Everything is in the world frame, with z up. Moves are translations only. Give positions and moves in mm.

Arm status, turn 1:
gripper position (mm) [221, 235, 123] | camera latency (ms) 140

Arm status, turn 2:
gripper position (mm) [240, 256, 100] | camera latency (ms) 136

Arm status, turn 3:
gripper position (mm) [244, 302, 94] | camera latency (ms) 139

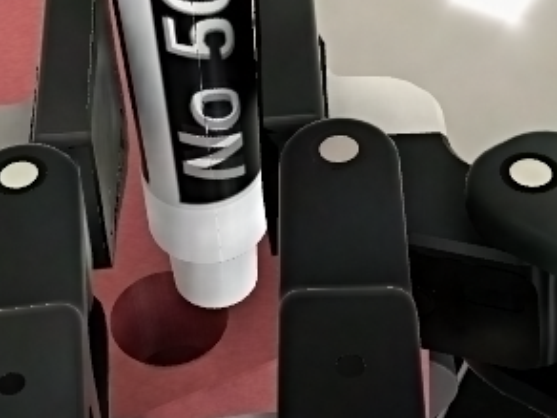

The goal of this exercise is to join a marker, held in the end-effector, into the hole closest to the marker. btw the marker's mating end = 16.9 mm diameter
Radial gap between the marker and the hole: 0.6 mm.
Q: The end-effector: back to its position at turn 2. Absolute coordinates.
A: [240, 256, 100]
